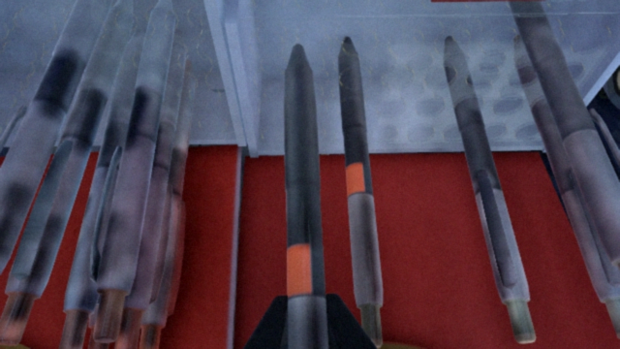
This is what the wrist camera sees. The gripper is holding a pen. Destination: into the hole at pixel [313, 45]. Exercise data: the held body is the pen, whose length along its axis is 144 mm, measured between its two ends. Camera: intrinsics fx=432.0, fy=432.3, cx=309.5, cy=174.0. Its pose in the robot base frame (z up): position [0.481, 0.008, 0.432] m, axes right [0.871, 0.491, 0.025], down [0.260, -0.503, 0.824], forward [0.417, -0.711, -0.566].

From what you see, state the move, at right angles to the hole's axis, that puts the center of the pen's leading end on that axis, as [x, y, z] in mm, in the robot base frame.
[6.2, 0.4, 0.0]
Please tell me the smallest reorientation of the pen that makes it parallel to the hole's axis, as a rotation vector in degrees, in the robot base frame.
[-4, -3, 0]
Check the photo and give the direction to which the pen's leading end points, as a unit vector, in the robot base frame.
[-0.06, 0.08, -1.00]
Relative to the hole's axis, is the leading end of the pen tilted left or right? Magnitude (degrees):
Left, 1°
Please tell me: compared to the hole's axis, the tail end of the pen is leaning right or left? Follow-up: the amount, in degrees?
Right, 1°
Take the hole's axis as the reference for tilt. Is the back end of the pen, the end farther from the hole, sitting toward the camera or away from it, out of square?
Away from it
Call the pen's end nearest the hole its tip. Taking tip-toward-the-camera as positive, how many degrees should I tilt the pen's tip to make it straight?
-5 degrees
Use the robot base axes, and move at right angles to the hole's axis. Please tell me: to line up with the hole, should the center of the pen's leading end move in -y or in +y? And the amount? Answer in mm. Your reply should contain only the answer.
0 mm
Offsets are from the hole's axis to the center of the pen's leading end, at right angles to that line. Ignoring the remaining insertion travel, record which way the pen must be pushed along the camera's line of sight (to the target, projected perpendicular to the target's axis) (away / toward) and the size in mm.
Away, 3 mm
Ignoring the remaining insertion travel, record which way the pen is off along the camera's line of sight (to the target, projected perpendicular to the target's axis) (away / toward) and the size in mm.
Toward, 3 mm
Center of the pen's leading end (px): (297, 46)
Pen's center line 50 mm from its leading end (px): (302, 166)
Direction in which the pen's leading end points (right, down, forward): [-0.04, -0.87, 0.49]
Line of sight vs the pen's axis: 44°
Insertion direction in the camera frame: [-0.03, -0.82, 0.57]
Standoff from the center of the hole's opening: 3 mm
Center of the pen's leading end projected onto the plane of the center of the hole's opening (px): (297, 39)
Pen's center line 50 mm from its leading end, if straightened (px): (299, 157)
